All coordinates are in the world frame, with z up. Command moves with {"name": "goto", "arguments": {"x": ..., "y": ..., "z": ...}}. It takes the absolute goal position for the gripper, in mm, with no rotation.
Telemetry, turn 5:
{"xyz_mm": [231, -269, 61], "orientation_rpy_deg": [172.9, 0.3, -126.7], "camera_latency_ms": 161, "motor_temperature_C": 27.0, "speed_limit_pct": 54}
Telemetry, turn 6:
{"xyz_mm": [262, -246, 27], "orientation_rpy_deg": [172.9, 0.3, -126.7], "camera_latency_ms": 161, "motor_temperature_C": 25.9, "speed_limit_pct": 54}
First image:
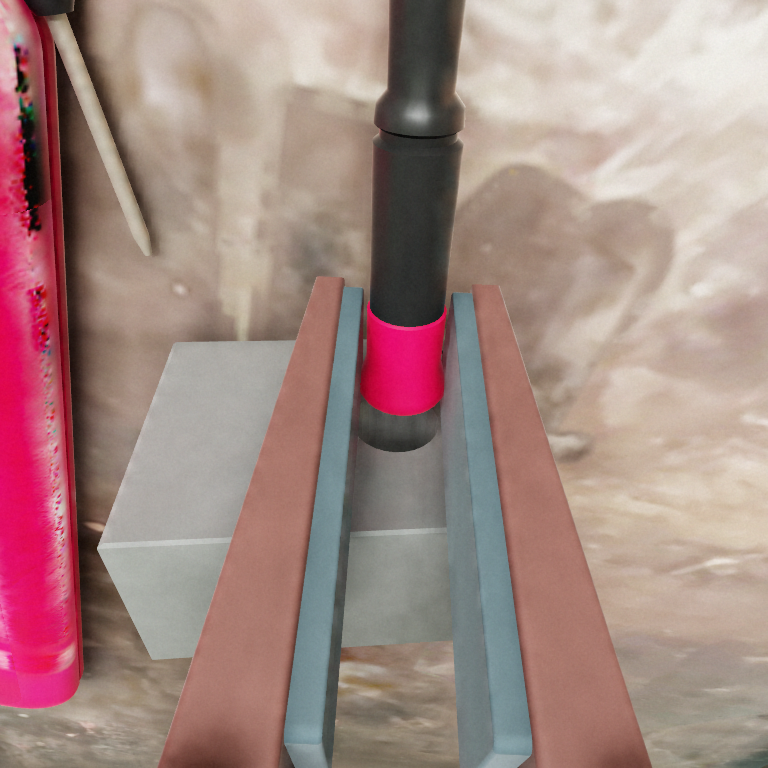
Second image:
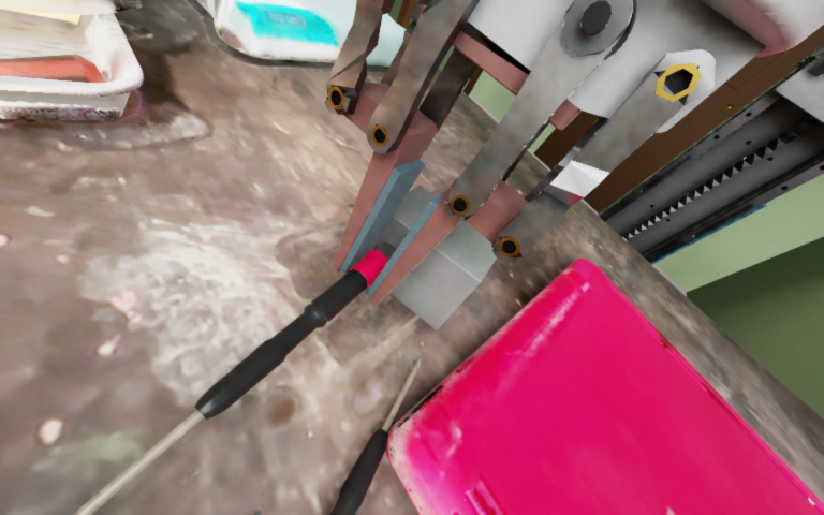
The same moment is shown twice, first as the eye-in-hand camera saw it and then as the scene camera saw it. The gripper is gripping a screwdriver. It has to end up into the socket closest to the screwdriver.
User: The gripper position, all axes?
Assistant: [262, -246, 27]
